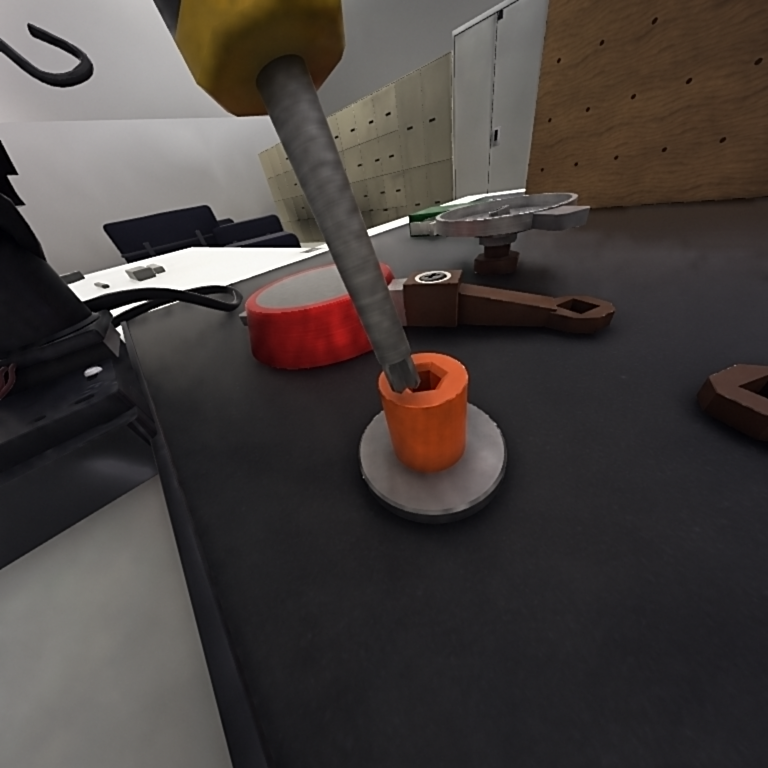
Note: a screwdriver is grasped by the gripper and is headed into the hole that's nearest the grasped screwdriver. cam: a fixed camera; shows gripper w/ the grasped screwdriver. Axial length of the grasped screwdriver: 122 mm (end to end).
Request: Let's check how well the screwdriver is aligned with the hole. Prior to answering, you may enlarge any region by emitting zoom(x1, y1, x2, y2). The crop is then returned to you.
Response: zoom(280, 290, 470, 480)
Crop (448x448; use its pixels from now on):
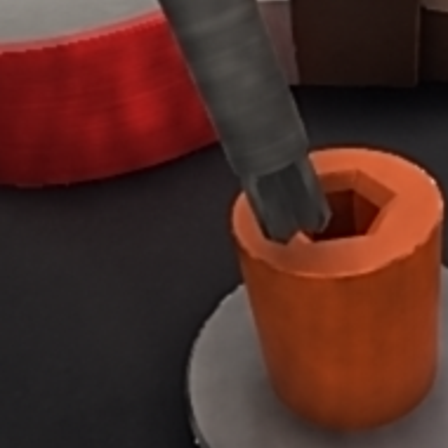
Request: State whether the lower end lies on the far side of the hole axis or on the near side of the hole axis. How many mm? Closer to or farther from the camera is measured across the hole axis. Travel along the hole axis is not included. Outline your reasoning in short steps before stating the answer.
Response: Lower end at [299, 226], hole at [333, 203]
Gap along the axis ≈ 4.2 mm
Pushed straight in, it lands at [303, 252]
Its miss has a component of 45.1 px to the near side
Scale that way ≈ 4.85 px/mm
Offset = 45.1 / 4.85 = 9.3 mm
Answer: near side, 9.3 mm
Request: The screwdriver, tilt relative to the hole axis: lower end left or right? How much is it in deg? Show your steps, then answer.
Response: Lower end at [299, 226]
20 mm back along its center line: [237, 72]
If it were straight, that would be at [275, 70]
The difference has a component of 40.0 px left
At about 9.83 px/mm, that's 40.0 / 9.83 = 4.1 mm
Its rear end leans asin(4.1 / 20) = 12° that way, so its lower end points right
Answer: right, 12°
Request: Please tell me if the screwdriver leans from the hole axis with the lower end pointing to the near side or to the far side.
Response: near side
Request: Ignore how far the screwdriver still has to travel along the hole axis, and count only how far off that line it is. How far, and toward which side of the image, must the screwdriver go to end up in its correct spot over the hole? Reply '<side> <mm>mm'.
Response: right 4.6mm
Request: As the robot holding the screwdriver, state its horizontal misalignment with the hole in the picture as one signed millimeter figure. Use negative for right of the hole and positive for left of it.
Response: +4.6 mm
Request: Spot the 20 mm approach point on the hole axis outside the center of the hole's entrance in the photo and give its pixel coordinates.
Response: [318, 64]
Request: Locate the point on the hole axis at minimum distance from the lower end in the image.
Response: [330, 177]
